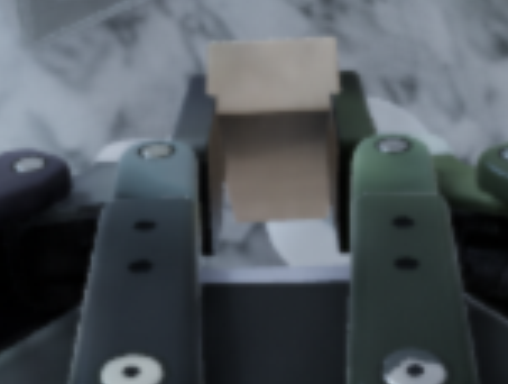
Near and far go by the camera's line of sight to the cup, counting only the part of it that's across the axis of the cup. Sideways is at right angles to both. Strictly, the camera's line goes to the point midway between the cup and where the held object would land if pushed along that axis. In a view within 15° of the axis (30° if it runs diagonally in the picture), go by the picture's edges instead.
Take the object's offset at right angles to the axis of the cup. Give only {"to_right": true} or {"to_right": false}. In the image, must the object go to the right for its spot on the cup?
{"to_right": true}

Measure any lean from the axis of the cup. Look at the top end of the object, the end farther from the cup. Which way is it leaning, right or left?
Left

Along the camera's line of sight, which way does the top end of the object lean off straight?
Toward the camera

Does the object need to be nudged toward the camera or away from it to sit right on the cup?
Away from it

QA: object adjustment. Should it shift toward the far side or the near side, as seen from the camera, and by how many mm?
Far side, 25.0 mm

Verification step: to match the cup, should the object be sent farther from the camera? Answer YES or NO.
YES
